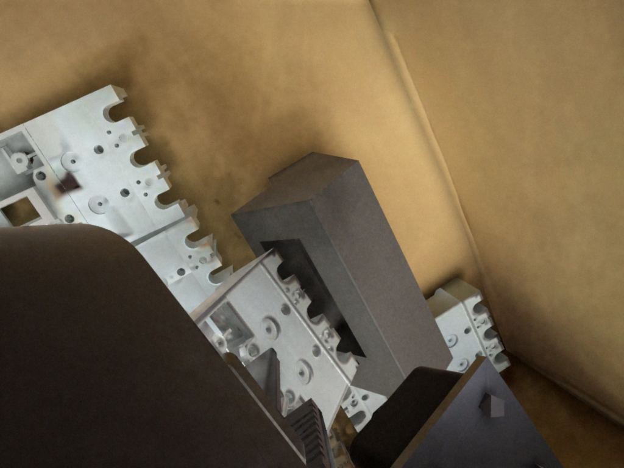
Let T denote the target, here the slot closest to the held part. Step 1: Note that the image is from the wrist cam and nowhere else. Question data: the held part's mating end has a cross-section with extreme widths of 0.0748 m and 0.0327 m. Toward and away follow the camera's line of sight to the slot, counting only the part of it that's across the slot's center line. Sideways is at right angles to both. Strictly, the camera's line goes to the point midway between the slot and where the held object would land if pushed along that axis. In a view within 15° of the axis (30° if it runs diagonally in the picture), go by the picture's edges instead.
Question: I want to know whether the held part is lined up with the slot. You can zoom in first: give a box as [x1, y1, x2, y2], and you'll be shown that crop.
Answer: [170, 180, 410, 420]
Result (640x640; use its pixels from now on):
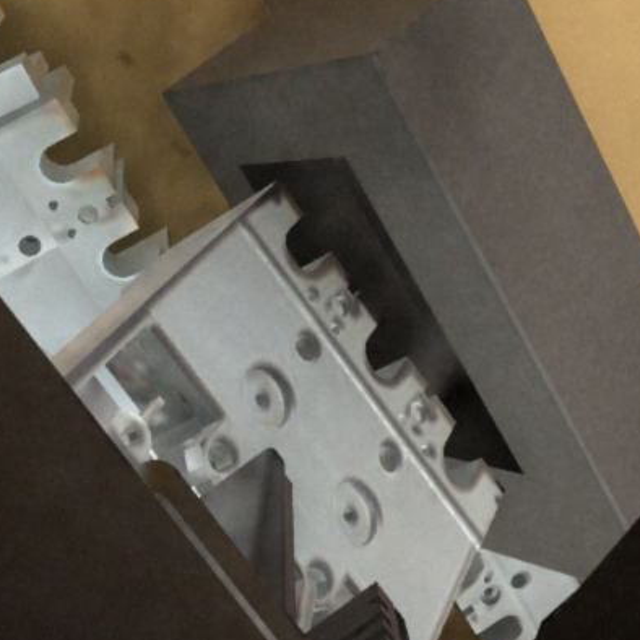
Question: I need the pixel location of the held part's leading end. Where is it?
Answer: [333, 367]
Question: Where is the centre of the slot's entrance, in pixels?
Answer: [380, 318]
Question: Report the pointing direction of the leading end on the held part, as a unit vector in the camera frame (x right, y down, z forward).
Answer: [0.37, -0.39, 0.84]
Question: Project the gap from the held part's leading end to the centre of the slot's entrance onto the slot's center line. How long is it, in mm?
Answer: 15.1 mm
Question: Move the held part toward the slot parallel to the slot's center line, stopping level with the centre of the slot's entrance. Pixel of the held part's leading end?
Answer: [381, 318]
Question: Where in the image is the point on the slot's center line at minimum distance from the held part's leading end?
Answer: [332, 367]
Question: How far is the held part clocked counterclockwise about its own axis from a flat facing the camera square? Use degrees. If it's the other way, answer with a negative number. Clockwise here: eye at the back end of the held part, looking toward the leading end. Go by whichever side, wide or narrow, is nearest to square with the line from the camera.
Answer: -21.2
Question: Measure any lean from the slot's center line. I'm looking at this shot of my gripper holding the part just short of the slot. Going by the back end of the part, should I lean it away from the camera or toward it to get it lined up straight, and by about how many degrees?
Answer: Away from the camera, 23.7°
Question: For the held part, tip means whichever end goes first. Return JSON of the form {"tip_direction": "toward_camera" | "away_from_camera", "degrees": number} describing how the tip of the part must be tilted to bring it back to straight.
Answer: {"tip_direction": "toward_camera", "degrees": 23.7}
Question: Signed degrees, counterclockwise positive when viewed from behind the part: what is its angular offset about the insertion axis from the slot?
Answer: +13.0
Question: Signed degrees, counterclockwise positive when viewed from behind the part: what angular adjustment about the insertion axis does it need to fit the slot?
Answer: -13.0
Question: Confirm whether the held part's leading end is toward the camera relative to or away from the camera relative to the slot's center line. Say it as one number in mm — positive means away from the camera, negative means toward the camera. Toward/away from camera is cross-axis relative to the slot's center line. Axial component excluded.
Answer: -0.2
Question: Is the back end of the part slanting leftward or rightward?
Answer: It slants rightward.
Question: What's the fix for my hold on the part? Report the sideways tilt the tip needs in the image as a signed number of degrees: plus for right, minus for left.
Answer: 5.4°
